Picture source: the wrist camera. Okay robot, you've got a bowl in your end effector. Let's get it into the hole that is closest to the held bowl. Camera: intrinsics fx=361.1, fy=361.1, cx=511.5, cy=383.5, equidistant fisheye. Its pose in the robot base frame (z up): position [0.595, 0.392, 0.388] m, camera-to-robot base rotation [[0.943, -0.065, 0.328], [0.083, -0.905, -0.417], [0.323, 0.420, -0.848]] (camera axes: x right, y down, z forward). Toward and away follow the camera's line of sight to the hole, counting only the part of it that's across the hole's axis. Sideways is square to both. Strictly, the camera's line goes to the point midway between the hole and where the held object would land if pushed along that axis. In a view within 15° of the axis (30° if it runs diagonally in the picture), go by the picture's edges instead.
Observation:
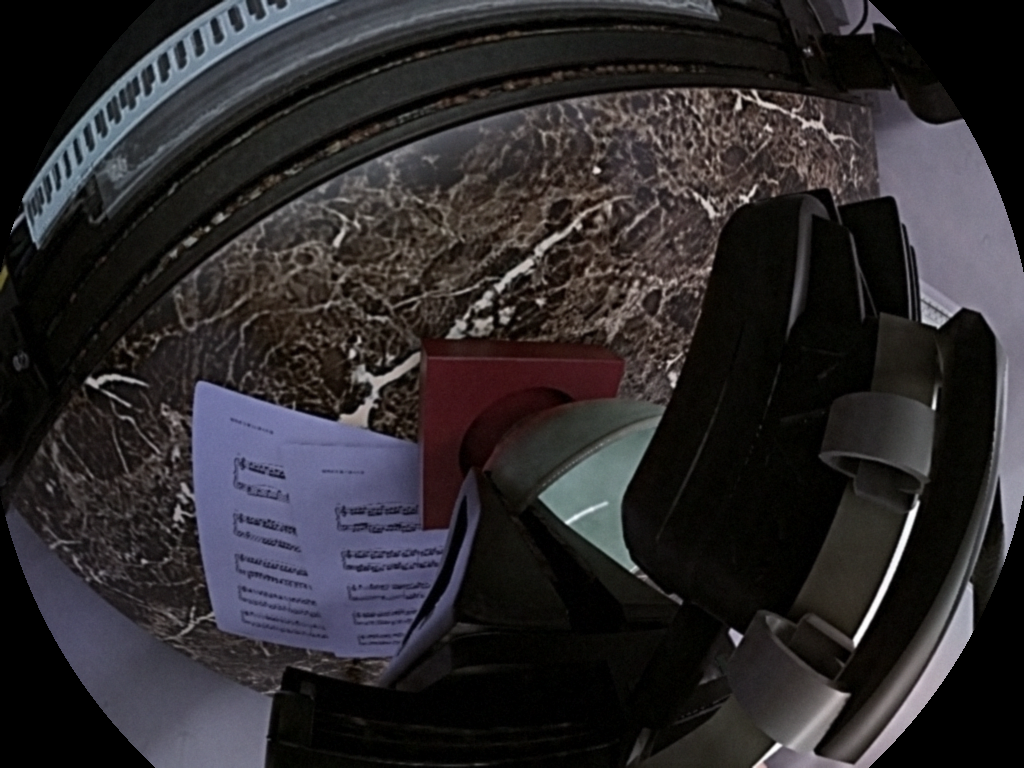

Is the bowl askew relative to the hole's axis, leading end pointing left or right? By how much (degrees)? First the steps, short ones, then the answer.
Leading end at (539, 456)
50 mm back along its center line: (592, 524)
If it were straight, that would be at (584, 524)
The difference has a component of 6.9 px right
At about 2.38 px/mm, that's 6.9 / 2.38 = 2.9 mm
Its rear end leans asin(2.9 / 50) = 3° that way, so its leading end points left
So: Left, 3°
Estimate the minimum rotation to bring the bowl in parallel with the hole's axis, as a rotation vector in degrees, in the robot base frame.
[-2, -5, 0]
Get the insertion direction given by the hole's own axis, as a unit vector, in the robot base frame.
[0.00, 0.00, -1.00]
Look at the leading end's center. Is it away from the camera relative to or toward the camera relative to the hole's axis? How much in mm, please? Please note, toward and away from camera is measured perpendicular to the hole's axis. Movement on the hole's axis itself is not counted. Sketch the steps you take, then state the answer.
Leading end at (539, 456), hole at (526, 450)
Gap along the axis ≈ 10.9 mm
Pushed straight in, it lands at (531, 445)
Its miss has a component of 1.7 px toward the camera
Scale that way ≈ 1.38 px/mm
Offset = 1.7 / 1.38 = 1.2 mm
So: Toward, 1.2 mm
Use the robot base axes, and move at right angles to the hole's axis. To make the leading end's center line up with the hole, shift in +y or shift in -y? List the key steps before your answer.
Move right ≈ -3.9 mm, along [0.85, 0.53, 0.00]
Move away from the camera ≈ 1.2 mm, along [0.53, -0.85, 0.00]
y: -3.9 × 0.53 + 1.2 × -0.85 = -3.1 mm
So: -y
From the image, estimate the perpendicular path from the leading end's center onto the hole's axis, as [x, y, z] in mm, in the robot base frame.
[-2.6, -3.1, 0.0]
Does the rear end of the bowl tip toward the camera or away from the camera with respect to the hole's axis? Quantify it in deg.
Away, 4°
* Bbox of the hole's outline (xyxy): [459, 386, 586, 502]
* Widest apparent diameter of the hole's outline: 138 px
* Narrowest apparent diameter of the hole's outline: 103 px
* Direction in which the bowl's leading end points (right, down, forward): [-0.40, -0.44, 0.81]
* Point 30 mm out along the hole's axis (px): (548, 485)
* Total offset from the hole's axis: 4.0 mm
